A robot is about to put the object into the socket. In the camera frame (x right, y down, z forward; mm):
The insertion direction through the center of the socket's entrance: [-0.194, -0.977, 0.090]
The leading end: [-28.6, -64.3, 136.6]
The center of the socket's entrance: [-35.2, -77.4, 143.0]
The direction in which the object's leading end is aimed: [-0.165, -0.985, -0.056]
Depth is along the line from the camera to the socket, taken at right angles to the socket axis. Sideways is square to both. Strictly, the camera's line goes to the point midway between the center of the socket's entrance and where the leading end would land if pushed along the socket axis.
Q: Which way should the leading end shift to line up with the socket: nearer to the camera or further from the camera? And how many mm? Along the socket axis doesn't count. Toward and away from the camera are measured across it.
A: further, 5.5 mm
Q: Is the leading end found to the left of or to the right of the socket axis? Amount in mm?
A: right, 3.2 mm
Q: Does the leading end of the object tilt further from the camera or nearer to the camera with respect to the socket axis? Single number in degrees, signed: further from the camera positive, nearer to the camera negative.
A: -9
